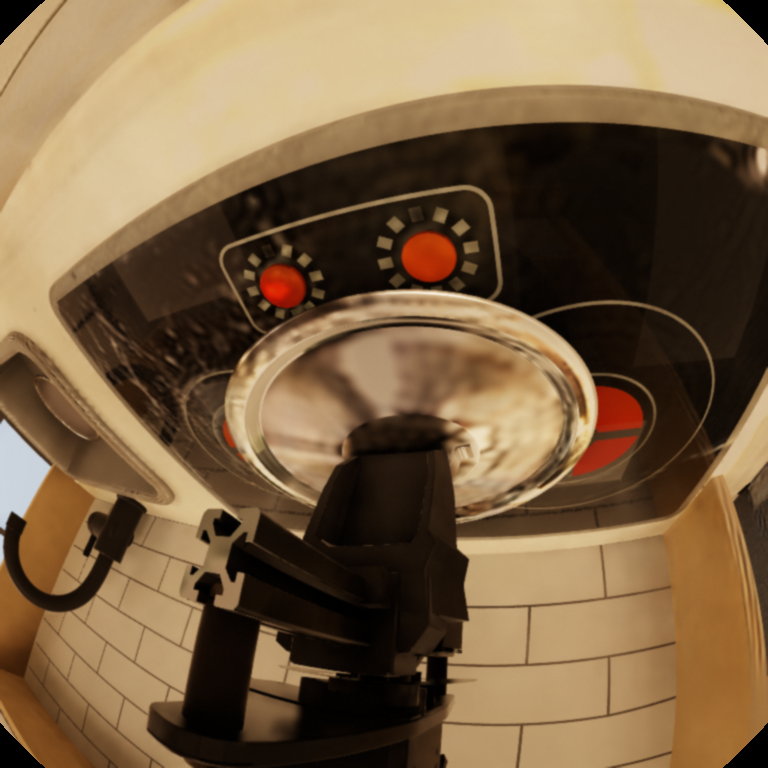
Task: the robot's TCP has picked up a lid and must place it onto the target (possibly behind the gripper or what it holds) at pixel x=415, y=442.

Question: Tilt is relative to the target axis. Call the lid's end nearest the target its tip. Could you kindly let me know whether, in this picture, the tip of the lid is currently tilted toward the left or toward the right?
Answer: The tip is tilted toward the left.
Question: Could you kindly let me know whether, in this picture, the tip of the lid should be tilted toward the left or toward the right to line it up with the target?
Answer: The tip should be tilted toward the right.
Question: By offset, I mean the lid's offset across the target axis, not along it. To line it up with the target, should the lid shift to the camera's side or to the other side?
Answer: the other side
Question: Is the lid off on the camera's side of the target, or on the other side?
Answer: the camera's side
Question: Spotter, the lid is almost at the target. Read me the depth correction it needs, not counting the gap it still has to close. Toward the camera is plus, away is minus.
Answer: -20.8 mm
